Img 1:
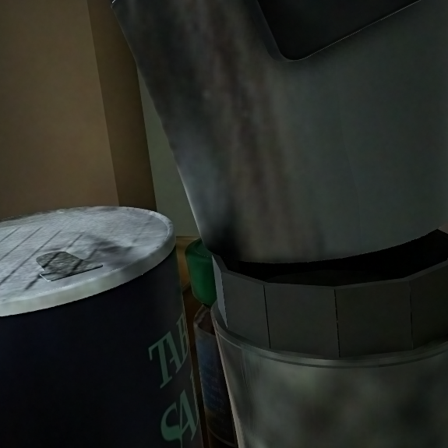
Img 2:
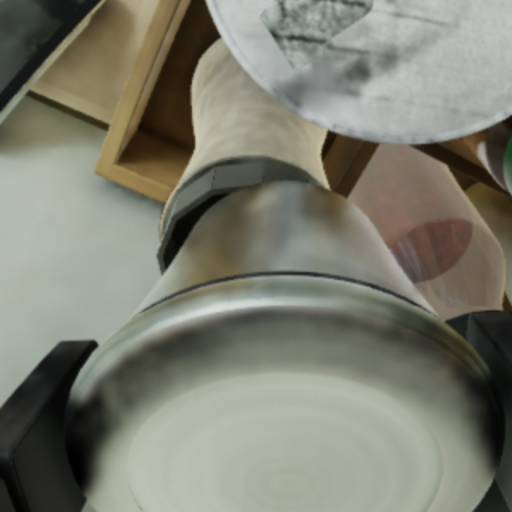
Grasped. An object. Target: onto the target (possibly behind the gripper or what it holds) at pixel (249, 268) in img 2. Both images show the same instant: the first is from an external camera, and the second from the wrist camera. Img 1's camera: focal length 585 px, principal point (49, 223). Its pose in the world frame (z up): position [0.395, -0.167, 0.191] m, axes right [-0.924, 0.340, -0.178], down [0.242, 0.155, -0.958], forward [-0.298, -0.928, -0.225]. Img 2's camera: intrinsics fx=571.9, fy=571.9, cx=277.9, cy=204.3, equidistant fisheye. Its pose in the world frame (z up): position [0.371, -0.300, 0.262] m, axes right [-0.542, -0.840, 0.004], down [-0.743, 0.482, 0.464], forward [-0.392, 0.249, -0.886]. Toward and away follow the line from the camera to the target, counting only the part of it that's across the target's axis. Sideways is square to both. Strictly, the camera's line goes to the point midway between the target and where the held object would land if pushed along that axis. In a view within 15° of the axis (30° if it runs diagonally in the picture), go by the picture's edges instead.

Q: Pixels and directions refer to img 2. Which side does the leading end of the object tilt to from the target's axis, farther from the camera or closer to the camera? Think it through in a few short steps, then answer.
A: Leading end at (284, 277)
50 mm back along its center line: (284, 435)
If it were straight, that would be at (287, 452)
The difference has a component of 16.4 px closer to the camera
At about 3.81 px/mm, that's 16.4 / 3.81 = 4.3 mm
Its rear end leans asin(4.3 / 50) = 5° that way, so its leading end points farther from the camera
=> farther
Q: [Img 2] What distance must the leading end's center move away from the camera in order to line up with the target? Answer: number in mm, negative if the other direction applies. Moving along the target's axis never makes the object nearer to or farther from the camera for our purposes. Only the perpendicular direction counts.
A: -0.1
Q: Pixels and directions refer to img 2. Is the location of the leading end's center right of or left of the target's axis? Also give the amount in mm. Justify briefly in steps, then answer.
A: Leading end at (284, 277), target at (249, 268)
Gap along the axis ≈ 3.4 mm
Pushed straight on, it lands at (284, 269)
Its miss has a component of 34.5 px right
Scale that way ≈ 4.26 px/mm
Offset = 34.5 / 4.26 = 8.1 mm
=> right, 8.1 mm
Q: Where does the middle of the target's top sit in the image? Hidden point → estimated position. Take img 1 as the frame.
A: (326, 247)
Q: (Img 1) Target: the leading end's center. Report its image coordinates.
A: (318, 220)
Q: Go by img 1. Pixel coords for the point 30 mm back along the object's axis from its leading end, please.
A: (293, 77)
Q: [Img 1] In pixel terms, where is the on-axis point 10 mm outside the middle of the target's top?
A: (323, 198)
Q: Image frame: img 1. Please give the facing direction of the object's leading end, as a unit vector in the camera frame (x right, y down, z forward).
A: [0.26, 0.94, 0.21]
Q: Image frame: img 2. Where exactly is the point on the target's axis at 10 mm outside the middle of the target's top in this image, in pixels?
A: (247, 293)
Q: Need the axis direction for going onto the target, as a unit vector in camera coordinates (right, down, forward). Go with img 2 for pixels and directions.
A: [0.00, -0.46, 0.89]
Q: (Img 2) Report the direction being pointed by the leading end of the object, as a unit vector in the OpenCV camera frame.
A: [0.01, -0.39, 0.92]
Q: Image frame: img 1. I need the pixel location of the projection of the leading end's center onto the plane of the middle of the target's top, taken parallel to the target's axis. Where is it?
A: (319, 235)
